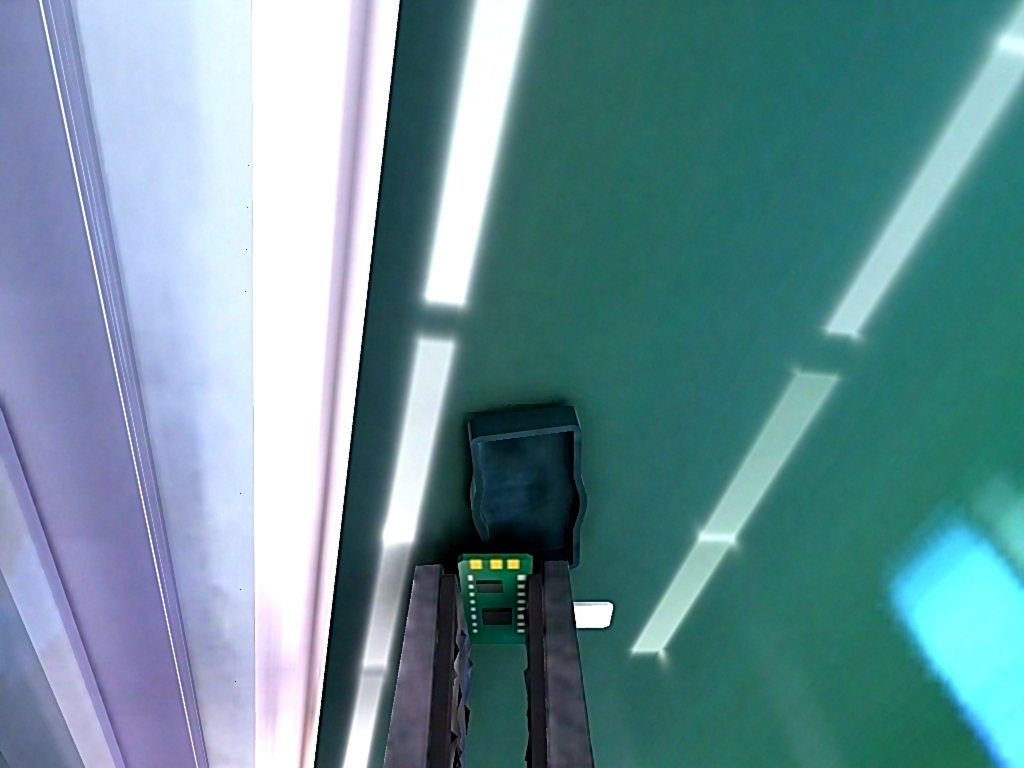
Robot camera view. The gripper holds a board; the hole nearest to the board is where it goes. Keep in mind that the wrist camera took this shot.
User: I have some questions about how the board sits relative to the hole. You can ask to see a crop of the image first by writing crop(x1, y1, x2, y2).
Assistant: crop(220, 270, 670, 720)
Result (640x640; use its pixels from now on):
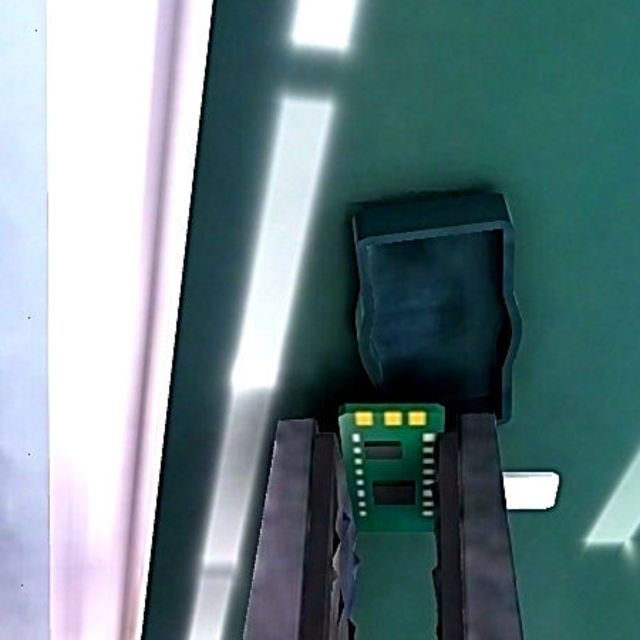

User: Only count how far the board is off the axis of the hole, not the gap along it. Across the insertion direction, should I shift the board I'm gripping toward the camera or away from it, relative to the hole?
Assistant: I should shift it toward the camera.

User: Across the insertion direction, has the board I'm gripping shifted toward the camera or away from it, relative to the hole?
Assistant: It has shifted away from the camera.

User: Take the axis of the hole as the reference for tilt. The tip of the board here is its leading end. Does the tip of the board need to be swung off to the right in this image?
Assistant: No.

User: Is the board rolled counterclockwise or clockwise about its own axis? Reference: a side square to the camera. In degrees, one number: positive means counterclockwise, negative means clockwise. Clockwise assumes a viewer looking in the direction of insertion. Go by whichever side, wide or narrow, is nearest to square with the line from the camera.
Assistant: 1

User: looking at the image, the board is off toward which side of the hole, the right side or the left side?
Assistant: the left side

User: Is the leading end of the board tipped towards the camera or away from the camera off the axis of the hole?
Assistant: Towards

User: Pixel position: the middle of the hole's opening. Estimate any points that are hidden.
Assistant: (440, 340)

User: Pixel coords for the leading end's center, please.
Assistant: (394, 467)

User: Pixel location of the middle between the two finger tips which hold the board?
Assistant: (393, 476)

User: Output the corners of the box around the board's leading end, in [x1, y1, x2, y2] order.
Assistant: [338, 402, 444, 522]

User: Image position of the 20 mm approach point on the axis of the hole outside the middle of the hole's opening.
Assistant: (475, 514)

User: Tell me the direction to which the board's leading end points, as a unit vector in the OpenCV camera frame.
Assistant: [0.00, -0.73, 0.69]

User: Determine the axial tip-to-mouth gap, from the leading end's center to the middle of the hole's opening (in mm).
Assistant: 2.4

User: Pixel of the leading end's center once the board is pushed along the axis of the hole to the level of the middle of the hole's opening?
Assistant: (391, 449)
